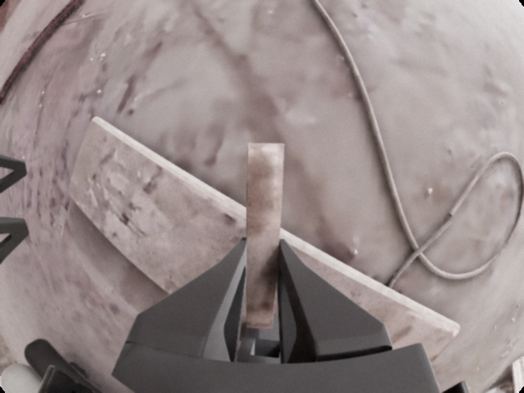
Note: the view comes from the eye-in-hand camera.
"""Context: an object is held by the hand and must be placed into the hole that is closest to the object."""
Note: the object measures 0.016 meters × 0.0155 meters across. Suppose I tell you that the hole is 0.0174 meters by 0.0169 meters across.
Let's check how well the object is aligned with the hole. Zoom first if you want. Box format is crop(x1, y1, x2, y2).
crop(150, 203, 340, 393)
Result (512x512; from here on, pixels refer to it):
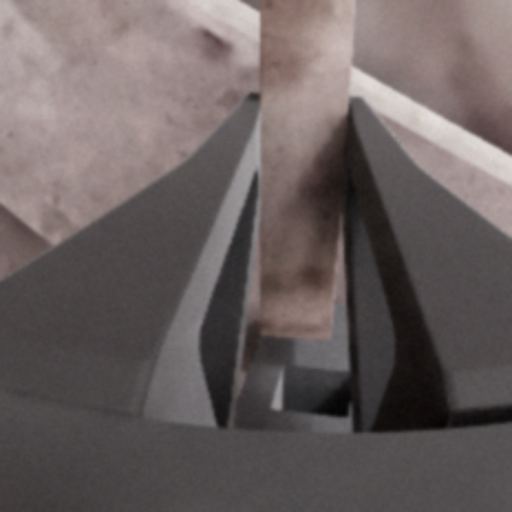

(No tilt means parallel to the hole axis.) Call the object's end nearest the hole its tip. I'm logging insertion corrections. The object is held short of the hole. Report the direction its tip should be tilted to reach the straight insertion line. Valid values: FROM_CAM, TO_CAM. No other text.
TO_CAM

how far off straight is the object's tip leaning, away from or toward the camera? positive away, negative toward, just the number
+9°

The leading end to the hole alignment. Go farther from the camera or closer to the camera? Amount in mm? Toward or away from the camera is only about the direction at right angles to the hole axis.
10.0 mm closer

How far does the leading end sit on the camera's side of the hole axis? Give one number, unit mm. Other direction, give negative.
-10.0

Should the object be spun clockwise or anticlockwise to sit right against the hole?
clockwise

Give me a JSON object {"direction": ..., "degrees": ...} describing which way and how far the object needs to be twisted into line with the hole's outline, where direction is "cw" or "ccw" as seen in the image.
{"direction": "cw", "degrees": 6}

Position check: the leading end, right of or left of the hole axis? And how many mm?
4.9 mm left

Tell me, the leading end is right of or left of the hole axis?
Left

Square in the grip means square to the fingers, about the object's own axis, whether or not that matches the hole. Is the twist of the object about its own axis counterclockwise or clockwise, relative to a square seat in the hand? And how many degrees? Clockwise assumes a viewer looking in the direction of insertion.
2 deg clockwise
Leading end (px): (297, 316)
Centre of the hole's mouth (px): (313, 390)
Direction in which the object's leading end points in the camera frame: [-0.03, 0.97, 0.23]
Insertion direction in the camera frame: [-0.04, 1.00, 0.07]
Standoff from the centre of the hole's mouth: 15.4 mm
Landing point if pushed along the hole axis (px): (295, 363)
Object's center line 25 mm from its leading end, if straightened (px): (301, 226)
